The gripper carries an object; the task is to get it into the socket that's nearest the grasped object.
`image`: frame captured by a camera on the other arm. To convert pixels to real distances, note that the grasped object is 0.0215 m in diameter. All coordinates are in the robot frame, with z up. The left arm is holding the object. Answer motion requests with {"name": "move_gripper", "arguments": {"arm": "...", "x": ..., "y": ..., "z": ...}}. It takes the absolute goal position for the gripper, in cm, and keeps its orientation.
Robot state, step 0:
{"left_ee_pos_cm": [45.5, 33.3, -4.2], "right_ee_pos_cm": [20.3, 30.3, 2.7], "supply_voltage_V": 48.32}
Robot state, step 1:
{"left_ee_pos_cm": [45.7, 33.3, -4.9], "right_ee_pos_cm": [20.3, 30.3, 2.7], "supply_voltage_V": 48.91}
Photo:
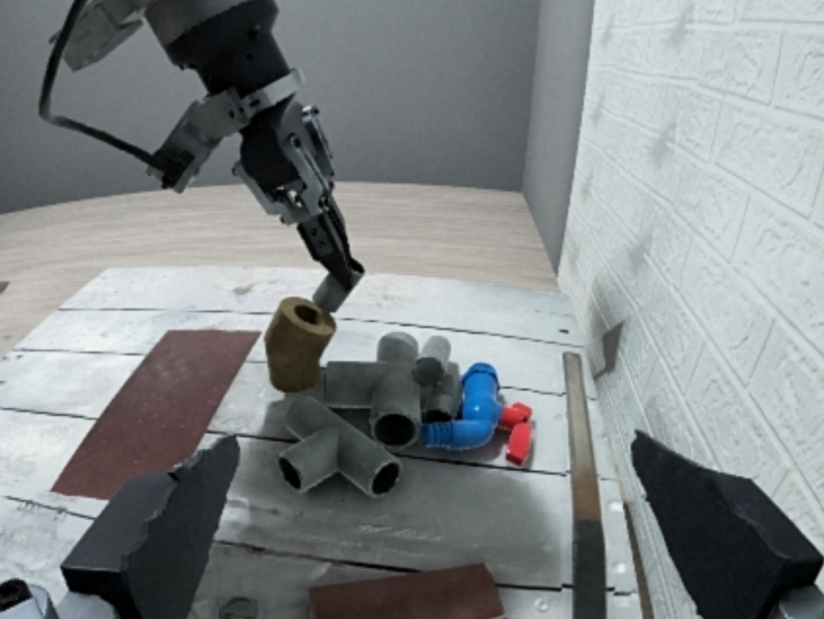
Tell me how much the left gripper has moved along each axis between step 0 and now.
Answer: [0.2, 0.0, -0.7]
